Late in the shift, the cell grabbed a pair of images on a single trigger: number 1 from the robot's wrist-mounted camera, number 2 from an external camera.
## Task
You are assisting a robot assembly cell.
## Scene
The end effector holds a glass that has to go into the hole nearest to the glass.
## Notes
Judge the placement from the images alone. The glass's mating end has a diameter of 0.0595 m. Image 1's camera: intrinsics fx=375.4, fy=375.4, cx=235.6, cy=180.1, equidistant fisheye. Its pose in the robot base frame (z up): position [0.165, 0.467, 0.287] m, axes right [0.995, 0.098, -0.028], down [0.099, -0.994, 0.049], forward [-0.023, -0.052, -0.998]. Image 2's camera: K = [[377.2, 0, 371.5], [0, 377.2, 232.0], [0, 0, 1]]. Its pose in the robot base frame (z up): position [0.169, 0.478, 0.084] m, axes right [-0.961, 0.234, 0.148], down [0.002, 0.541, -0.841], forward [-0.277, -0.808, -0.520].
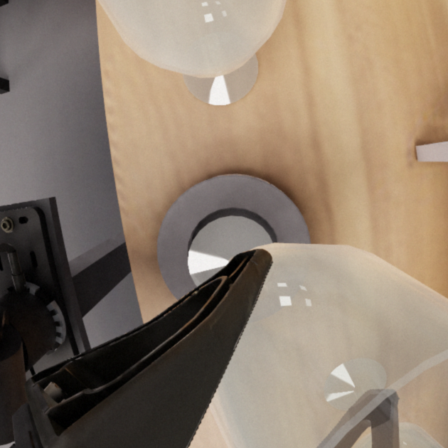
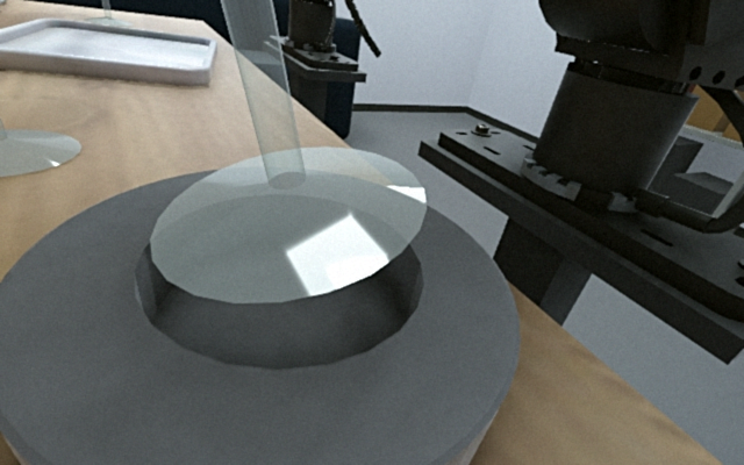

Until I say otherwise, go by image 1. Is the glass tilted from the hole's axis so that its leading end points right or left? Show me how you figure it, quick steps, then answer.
Leading end at [232, 259]
50 mm back along its center line: [250, 281]
If it were straight, that would be at [229, 283]
The difference has a component of 21.3 px right
At about 1.85 px/mm, that's 21.3 / 1.85 = 11.5 mm
Its rear end leans asin(11.5 / 50) = 13° that way, so its leading end points left
So: left

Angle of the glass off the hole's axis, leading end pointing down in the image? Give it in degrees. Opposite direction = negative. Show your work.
Leading end at [232, 259]
50 mm back along its center line: [250, 281]
If it were straight, that would be at [229, 283]
The difference has a component of 1.8 px up in the image
At about 1.74 px/mm, that's 1.8 / 1.74 = 1.0 mm
Its rear end leans asin(1.0 / 50) = 1° that way, so its leading end points down in the image
So: 1

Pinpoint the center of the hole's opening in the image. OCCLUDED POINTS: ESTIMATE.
[233, 253]

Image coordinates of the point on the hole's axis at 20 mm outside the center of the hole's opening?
[232, 260]

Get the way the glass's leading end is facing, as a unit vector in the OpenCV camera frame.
[-0.20, -0.03, 0.98]

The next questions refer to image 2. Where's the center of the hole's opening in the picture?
[291, 256]

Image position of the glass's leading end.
[293, 203]

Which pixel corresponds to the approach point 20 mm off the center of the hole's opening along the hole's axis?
[294, 181]

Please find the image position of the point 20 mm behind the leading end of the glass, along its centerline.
[273, 117]

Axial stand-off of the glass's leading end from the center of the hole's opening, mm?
14.0 mm

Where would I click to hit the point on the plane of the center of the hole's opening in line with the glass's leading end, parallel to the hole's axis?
[290, 253]

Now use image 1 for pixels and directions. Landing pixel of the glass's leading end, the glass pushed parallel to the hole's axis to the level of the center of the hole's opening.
[233, 254]

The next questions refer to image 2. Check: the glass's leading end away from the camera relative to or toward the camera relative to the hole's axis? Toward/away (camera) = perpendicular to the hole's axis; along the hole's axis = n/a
away

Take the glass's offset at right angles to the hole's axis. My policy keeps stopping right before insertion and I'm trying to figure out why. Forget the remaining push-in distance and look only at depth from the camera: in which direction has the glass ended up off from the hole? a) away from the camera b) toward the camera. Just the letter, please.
a
